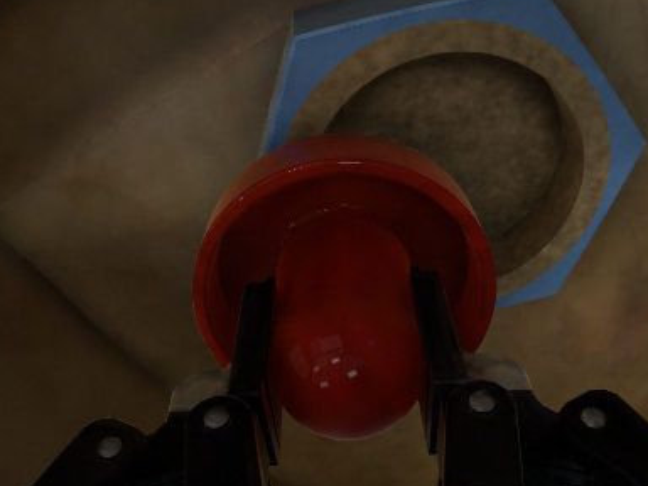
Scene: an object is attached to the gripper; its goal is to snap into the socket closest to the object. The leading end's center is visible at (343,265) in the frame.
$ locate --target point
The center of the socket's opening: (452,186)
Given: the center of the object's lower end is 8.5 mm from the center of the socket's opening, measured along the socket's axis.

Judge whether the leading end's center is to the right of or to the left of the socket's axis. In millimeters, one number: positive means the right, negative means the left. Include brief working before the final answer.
Leading end at (343,265), socket at (452,186)
Gap along the axis ≈ 8.5 mm
Pushed straight in, it lands at (341,246)
Its miss has a component of 122.5 px to the left
Scale that way ≈ 3.7 px/mm
Offset = 122.5 / 3.7 = 33.1 mm
=> -33.1

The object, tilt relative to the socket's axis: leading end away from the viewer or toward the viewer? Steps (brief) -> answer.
Leading end at (343,265)
50 mm back along its center line: (349,392)
If it were straight, that would be at (359,419)
The difference has a component of 25.6 px toward the viewer
At about 3.03 px/mm, that's 25.6 / 3.03 = 8.4 mm
Its back end leans asin(8.4 / 50) = 10° that way, so its leading end points away from the viewer
=> away

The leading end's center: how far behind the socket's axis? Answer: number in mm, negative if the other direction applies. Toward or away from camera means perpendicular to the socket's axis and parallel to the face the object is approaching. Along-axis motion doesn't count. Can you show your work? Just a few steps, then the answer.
Leading end at (343,265), socket at (452,186)
Gap along the axis ≈ 8.5 mm
Pushed straight in, it lands at (341,246)
Its miss has a component of 31.9 px away from the viewer
Scale that way ≈ 3.0 px/mm
Offset = 31.9 / 3.0 = 10.6 mm
=> 10.6
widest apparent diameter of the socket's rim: 281 px
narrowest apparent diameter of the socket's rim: 234 px
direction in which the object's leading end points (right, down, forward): [-0.02, -0.52, 0.85]
